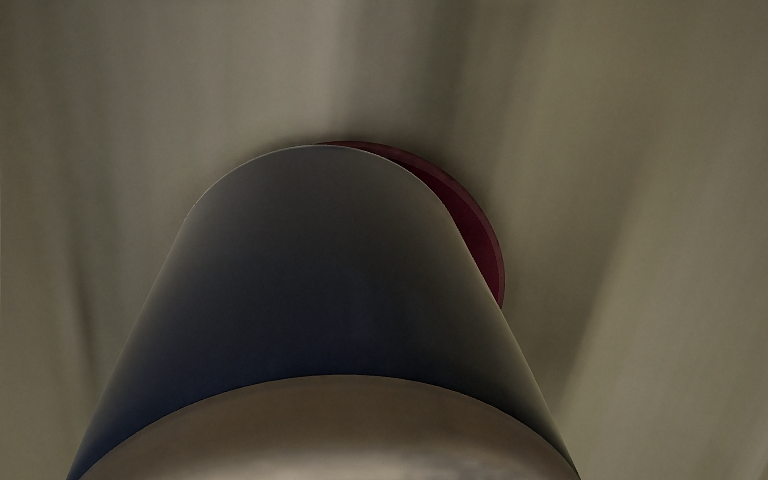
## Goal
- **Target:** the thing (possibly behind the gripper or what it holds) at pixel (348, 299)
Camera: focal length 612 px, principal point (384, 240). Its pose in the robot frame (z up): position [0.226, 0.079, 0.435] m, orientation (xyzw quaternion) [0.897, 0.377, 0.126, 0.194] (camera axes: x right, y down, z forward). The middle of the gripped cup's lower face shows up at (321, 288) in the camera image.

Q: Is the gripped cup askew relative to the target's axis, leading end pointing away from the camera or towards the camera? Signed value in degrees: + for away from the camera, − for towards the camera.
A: 0.9
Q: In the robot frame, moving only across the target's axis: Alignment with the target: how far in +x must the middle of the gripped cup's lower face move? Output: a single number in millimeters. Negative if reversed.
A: 12.1
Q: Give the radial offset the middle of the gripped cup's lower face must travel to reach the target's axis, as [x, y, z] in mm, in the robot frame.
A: [12.1, -1.2, 0.0]
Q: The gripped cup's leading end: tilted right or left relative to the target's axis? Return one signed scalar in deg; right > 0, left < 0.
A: -1.2
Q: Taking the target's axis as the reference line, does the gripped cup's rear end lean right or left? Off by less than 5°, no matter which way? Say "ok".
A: ok
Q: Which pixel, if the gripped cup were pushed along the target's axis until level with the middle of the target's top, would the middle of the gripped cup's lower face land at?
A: (322, 272)
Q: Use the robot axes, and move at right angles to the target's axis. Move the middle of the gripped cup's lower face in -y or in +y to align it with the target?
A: -y
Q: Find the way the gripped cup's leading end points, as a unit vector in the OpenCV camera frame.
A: [-0.10, -0.43, 0.90]
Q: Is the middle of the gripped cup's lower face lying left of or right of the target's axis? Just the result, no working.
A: left
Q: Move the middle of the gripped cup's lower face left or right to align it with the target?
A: right
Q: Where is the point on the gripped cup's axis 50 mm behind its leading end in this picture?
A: (323, 415)
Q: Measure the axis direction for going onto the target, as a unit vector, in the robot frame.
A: [0.00, 0.00, -1.00]
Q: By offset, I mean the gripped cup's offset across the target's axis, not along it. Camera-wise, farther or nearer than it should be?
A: Nearer
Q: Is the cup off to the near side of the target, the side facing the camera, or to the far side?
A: near
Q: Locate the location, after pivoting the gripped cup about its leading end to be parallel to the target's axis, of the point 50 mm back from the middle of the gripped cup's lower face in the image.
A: (318, 418)
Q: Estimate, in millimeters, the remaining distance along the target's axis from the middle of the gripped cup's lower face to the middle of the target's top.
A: 9.2 mm
